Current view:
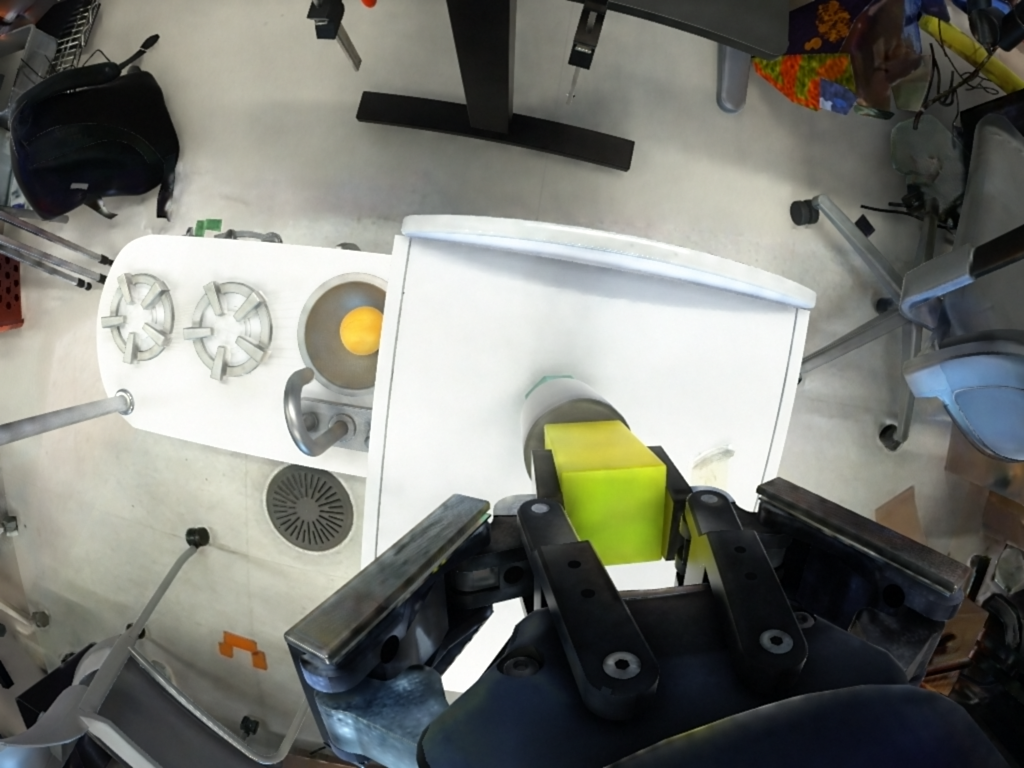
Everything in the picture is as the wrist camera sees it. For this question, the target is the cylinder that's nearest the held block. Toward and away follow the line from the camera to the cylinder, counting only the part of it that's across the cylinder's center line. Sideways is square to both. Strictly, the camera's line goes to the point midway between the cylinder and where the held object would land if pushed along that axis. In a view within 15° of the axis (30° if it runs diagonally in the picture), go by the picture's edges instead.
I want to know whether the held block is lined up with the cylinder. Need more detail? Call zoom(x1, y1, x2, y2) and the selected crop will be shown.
zoom(510, 290, 730, 510)
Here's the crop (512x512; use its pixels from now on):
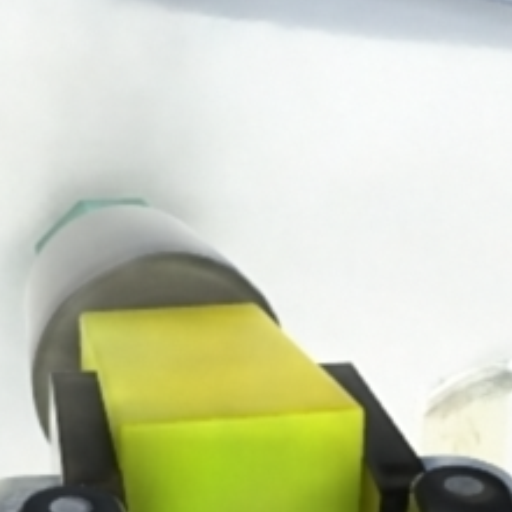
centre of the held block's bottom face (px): (170, 394)
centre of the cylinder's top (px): (165, 383)
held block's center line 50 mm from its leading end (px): (227, 502)
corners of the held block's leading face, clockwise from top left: (79, 311), (257, 301), (256, 472), (84, 483)
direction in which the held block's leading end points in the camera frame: [-0.02, -0.14, 0.99]
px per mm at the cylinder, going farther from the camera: 5.7
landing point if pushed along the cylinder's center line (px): (170, 393)
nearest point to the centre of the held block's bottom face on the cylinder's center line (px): (165, 384)
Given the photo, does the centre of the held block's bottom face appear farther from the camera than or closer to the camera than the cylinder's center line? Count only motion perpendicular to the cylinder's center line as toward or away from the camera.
farther
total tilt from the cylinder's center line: 0.5°
